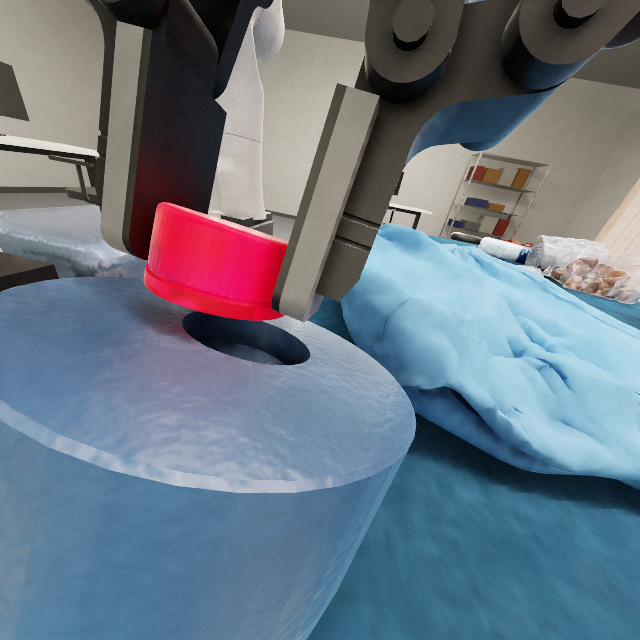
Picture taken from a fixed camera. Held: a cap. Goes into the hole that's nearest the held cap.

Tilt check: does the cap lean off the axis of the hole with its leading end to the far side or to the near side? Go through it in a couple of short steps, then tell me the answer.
If it were straight, the cap would be seen about 78° from end-on
It's seen about 73° from end-on
Its back end leans 78 - 73 = 5° to the near side, so its leading end points to the far side
So: far side

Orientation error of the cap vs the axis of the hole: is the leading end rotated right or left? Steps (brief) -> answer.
Leading end at (223, 293)
10 mm back along its center line: (232, 253)
If it were straight, that would be at (235, 253)
The difference has a component of 2.0 px left
At about 4.67 px/mm, that's 2.0 / 4.67 = 0.4 mm
Its back end leans asin(0.4 / 10) = 2° that way, so its leading end points right
So: right

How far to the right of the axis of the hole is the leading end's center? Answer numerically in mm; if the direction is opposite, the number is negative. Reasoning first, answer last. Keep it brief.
Leading end at (223, 293), hole at (251, 334)
Gap along the axis ≈ 8.5 mm
Pushed straight in, it lands at (214, 326)
Its miss has a component of 37.9 px left
Scale that way ≈ 4.12 px/mm
Offset = 37.9 / 4.12 = 9.2 mm
So: -9.2

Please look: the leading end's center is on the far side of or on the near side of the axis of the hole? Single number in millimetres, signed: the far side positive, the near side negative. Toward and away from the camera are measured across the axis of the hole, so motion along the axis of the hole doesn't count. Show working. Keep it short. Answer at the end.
Leading end at (223, 293), hole at (251, 334)
Gap along the axis ≈ 8.5 mm
Pushed straight in, it lands at (214, 326)
Its miss has a component of 1.5 px to the near side
Scale that way ≈ 1.3 px/mm
Offset = 1.5 / 1.3 = 1.2 mm
So: -1.2

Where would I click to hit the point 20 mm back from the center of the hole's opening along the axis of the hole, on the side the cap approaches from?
(275, 261)

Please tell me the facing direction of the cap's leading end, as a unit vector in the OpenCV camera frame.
[-0.32, 0.90, 0.28]

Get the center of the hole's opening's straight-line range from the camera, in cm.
6.7 cm
